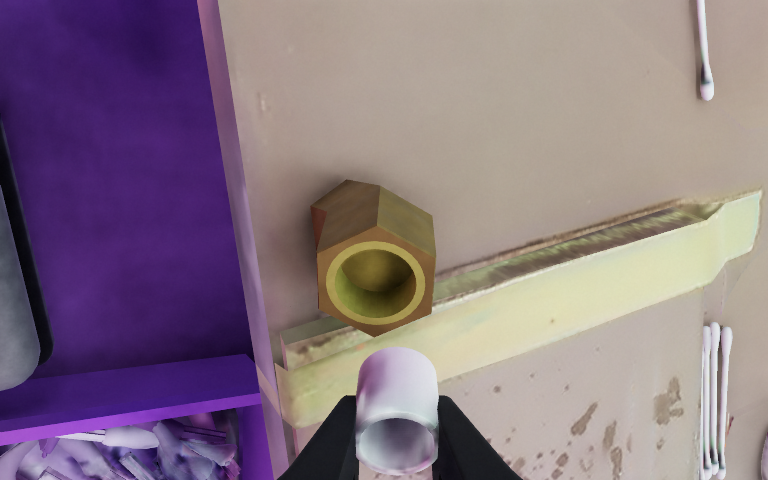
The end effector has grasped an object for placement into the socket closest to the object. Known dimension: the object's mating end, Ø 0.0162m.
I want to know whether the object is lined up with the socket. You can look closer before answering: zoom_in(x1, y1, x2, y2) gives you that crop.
zoom_in(220, 150, 540, 470)
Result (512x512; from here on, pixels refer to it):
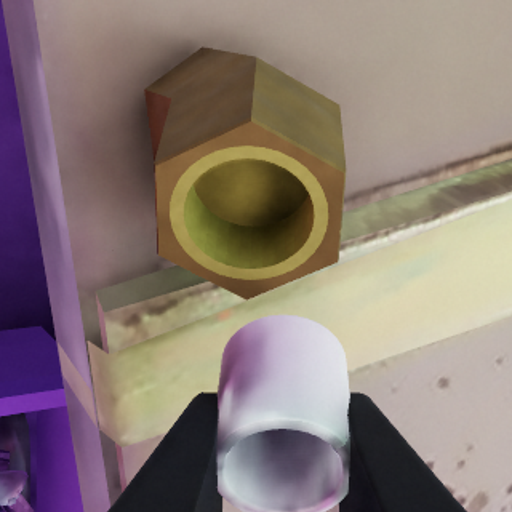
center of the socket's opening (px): [248, 215]
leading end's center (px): [283, 361]
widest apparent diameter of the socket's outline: 131 px
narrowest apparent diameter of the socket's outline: 109 px
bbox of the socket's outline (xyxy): [183, 158, 314, 268]
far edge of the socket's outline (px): [247, 268]
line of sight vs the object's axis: 43°
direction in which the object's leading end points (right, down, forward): [0.03, -0.49, 0.87]
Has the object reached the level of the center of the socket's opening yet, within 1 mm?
no
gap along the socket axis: 14 mm
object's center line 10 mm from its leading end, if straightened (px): [282, 420]
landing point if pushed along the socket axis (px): [284, 295]
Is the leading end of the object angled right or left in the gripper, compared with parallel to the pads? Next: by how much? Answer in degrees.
1° right
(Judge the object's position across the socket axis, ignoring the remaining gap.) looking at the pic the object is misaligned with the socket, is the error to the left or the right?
to the right
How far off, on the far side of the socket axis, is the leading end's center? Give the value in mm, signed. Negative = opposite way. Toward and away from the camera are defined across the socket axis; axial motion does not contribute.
13
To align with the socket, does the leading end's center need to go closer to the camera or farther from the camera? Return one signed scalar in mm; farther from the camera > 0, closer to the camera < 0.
-13
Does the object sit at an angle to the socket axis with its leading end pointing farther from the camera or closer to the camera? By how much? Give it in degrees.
1° closer
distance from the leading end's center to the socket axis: 14 mm
